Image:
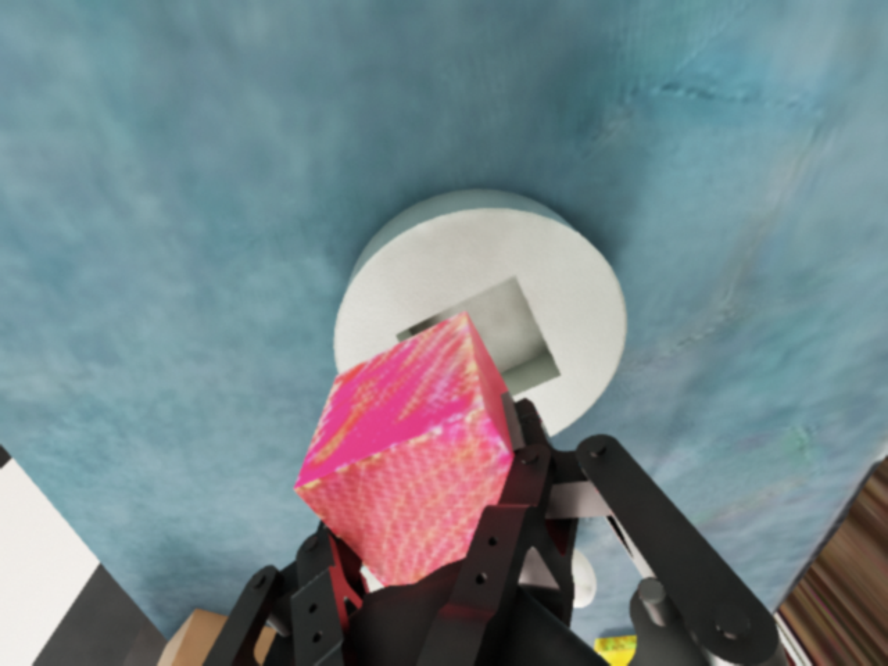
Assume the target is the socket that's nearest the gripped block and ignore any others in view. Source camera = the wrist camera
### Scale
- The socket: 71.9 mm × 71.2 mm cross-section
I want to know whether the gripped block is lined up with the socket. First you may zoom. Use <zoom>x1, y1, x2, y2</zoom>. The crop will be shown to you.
<zoom>210, 100, 730, 620</zoom>
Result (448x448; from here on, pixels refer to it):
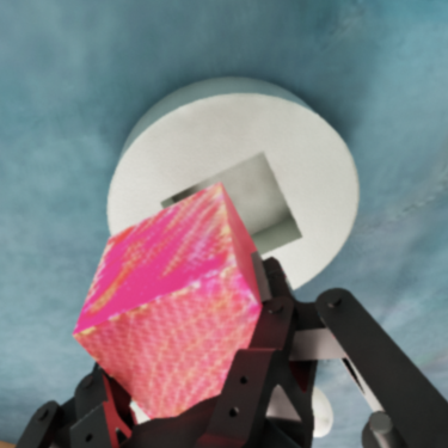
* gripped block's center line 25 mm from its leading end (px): [194, 286]
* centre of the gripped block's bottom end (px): [193, 257]
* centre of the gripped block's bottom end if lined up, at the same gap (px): [242, 254]
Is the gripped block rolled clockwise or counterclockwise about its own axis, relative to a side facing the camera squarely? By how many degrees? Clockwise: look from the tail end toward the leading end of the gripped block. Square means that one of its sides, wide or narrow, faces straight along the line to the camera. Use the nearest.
27° counterclockwise
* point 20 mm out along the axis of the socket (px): [239, 238]
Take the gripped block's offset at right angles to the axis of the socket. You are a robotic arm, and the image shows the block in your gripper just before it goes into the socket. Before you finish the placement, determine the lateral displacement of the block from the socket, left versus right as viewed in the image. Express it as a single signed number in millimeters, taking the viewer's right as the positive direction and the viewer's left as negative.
-27.6 mm
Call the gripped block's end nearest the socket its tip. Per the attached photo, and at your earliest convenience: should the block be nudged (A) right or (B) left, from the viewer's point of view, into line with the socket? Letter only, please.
A
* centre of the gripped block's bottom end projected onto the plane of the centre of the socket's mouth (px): [191, 223]
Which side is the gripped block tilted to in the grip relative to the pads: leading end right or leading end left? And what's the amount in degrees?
0°
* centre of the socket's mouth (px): [234, 220]
